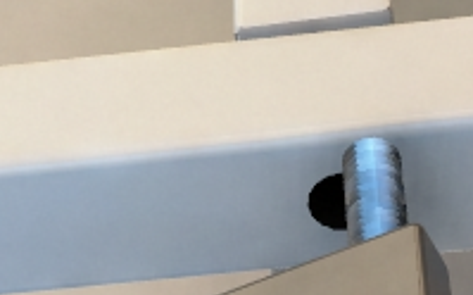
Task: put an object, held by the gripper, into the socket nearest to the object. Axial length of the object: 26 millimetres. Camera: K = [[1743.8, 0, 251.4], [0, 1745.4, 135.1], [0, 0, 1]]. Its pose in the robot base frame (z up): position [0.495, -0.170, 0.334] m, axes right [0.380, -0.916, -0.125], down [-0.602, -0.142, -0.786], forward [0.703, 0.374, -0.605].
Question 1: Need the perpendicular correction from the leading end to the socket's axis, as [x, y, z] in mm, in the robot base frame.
[-1.0, 2.3, -5.9]
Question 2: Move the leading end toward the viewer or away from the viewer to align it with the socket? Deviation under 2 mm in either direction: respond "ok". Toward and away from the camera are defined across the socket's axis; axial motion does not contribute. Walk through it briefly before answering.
Leading end at (371, 156), socket at (345, 201)
Gap along the axis ≈ 1.7 mm
Pushed straight in, it lands at (369, 143)
Its miss has a component of 55.6 px toward the viewer
Scale that way ≈ 9.31 px/mm
Offset = 55.6 / 9.31 = 6.0 mm
So: away
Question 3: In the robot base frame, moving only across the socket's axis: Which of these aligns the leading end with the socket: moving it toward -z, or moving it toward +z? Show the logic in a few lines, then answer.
Move to the right ≈ -2.4 mm, along [0.39, -0.92, -0.02]
Move away from the viewer ≈ 6.0 mm, along [-0.01, 0.02, -1.00]
z: -2.4 × -0.02 + 6.0 × -1.0 = -6.0 mm
So: -z
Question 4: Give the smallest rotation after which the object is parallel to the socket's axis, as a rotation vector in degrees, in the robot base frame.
[0, 0, 0]
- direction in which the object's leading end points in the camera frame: [-0.01, -0.62, 0.79]
